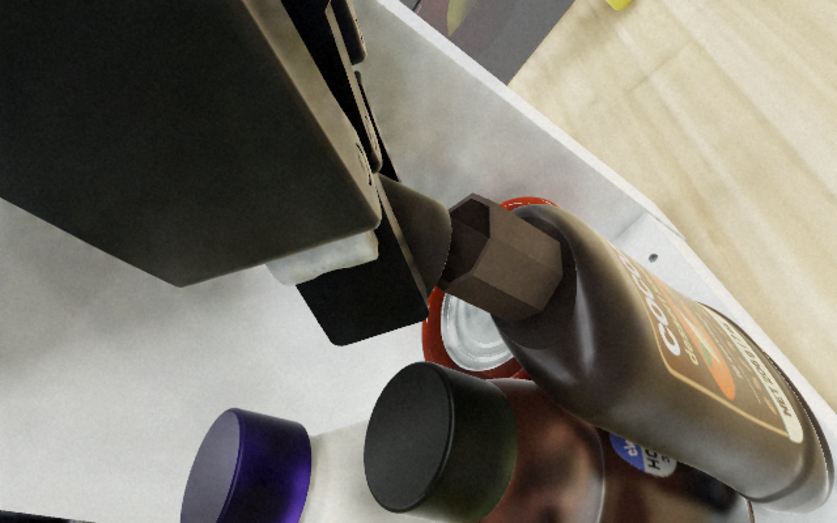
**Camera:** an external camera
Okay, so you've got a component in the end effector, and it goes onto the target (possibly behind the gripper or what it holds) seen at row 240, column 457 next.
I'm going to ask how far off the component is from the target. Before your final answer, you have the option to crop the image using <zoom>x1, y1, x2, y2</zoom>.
<zoom>270, 130, 570, 430</zoom>
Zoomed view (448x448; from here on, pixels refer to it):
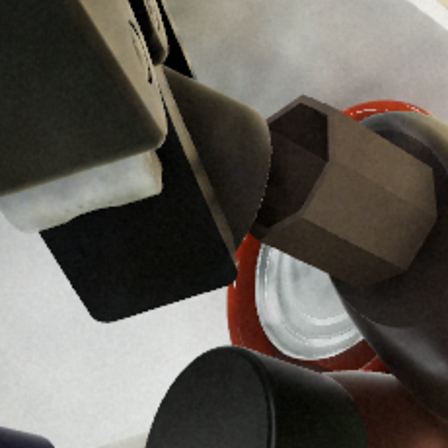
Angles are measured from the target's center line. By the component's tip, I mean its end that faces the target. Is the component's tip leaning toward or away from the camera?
It's leaning toward the camera.
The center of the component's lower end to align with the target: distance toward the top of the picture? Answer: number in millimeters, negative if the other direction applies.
9.0
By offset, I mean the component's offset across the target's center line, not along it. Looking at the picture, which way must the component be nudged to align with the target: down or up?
Up
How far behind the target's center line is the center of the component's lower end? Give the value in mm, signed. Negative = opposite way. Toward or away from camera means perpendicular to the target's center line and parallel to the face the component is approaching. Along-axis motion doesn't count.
3.3
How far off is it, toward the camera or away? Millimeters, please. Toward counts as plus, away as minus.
-3.3 mm
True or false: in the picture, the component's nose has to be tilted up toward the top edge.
False
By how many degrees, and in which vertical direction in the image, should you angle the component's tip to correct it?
4° down
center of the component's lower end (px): (215, 196)
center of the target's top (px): (280, 165)
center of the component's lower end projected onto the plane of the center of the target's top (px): (245, 210)
